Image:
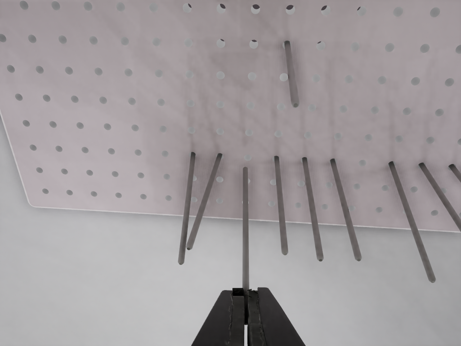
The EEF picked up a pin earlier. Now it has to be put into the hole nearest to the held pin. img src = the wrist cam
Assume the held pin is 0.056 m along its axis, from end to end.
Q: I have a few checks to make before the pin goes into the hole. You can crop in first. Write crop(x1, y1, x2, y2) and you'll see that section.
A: crop(200, 140, 300, 240)
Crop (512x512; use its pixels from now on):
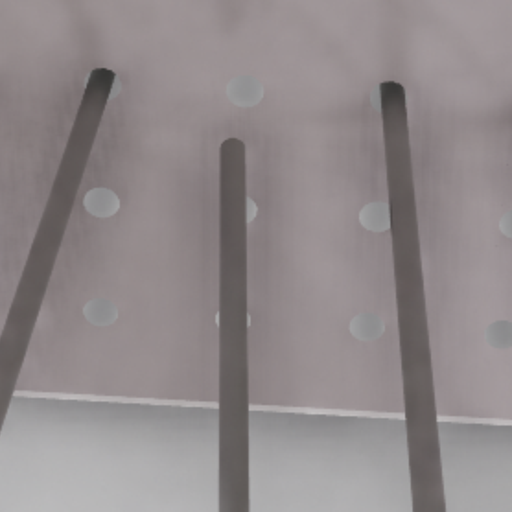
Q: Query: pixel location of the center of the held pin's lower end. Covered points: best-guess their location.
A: (232, 142)
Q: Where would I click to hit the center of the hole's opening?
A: (245, 91)
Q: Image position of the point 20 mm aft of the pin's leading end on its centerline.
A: (233, 363)
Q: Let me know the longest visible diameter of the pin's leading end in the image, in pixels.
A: 26 px
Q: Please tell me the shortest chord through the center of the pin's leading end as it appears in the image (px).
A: 20 px
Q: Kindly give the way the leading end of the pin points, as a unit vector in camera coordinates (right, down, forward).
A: [0.03, -0.66, 0.76]
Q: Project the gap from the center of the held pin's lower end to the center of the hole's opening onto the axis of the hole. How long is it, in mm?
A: 7 mm
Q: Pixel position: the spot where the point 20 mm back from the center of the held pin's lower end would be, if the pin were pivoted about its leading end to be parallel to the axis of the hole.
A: (212, 321)
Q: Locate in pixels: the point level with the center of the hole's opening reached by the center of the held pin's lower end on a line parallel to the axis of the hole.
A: (238, 90)
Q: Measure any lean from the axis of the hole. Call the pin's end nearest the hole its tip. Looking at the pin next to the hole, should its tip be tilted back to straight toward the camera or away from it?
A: Its tip should be tilted back away from the camera.
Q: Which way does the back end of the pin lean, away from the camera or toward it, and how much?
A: Away from the camera, 8.8 degrees.
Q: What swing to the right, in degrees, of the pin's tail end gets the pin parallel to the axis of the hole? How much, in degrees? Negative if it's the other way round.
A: -4.3
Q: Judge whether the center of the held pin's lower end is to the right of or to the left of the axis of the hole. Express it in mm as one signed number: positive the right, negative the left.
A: 0
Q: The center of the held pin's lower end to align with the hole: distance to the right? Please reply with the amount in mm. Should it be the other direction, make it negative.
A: 0
